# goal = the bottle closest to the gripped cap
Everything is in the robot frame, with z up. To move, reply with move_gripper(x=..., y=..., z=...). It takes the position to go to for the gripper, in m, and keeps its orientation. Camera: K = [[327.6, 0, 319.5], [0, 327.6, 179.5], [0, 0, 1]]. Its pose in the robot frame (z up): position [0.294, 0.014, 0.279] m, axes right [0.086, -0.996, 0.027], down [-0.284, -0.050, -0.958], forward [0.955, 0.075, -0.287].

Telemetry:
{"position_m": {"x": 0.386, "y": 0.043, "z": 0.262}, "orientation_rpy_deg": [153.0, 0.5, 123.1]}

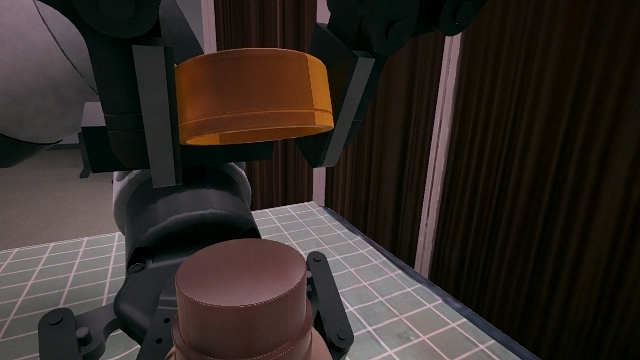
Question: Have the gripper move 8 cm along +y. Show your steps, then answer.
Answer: Now at {"x": 0.386, "y": 0.043, "z": 0.262}
Move by {"x": 0.000, "y": 0.080, "z": 0.000}
x: 0.386 + 0.000 = 0.386
y: 0.043 + 0.080 = 0.123
z: 0.262 + 0.000 = 0.262
Answer: move_gripper(x=0.386, y=0.123, z=0.262)
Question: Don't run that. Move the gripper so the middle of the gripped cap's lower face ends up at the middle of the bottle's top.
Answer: move_gripper(x=0.380, y=0.046, z=0.228)
